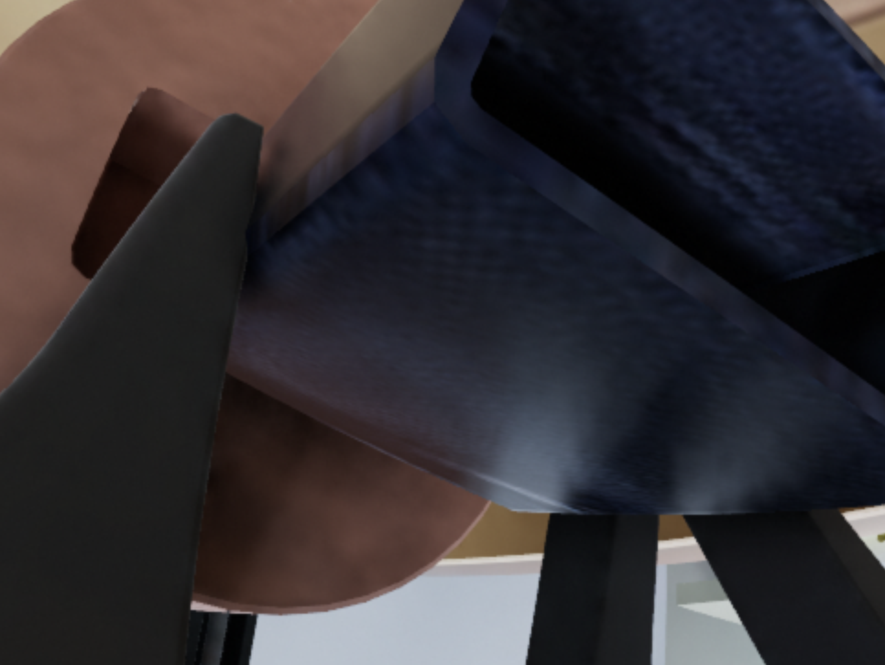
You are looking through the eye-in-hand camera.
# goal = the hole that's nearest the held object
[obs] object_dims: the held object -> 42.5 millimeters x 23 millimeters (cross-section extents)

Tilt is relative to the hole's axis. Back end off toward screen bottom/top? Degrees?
Toward screen bottom, 2°

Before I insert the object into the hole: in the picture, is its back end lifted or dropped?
Dropped

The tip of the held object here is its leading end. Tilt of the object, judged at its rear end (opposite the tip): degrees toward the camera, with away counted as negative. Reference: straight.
14°

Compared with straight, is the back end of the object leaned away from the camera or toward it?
Toward the camera

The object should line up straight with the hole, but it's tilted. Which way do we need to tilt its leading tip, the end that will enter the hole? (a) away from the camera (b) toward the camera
b

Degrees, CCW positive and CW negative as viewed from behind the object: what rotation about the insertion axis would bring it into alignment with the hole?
8°

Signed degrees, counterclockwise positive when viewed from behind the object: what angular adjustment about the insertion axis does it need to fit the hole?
+8

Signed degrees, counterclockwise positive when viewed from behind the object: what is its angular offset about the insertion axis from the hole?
-8

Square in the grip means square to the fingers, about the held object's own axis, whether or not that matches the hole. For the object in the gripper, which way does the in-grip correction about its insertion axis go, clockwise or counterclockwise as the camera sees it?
counterclockwise

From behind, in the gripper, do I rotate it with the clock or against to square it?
against

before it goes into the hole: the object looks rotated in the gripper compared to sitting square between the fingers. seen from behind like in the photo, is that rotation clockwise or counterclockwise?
clockwise

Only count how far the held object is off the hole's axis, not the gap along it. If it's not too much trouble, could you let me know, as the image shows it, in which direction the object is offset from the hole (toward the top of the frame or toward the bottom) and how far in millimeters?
Toward the bottom of the frame, 13 mm
